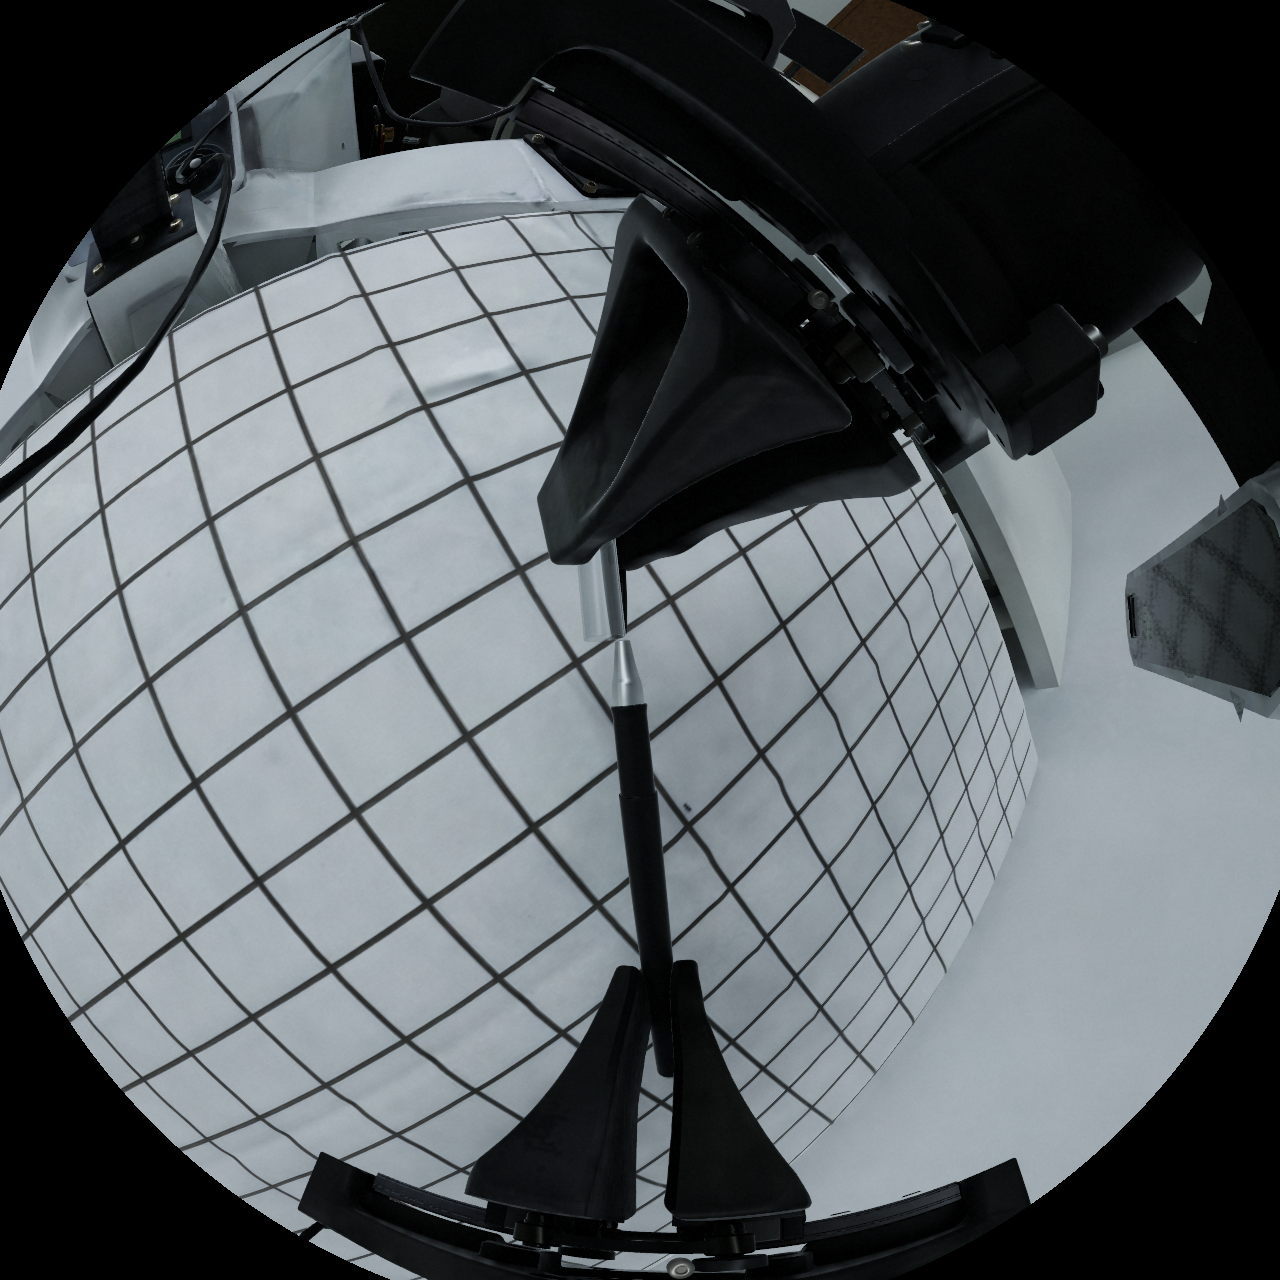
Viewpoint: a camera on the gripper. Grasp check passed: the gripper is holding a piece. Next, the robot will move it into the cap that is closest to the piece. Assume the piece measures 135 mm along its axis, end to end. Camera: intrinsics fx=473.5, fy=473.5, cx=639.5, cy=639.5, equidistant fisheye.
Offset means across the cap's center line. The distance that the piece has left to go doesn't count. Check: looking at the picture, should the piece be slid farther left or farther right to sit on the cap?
Farther left

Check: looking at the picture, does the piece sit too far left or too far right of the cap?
Too far right

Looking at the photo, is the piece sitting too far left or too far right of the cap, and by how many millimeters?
Too far right, 4.0 mm

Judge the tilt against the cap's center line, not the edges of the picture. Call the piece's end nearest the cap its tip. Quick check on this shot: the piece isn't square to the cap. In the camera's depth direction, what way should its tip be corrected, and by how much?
Away from the camera, 4°
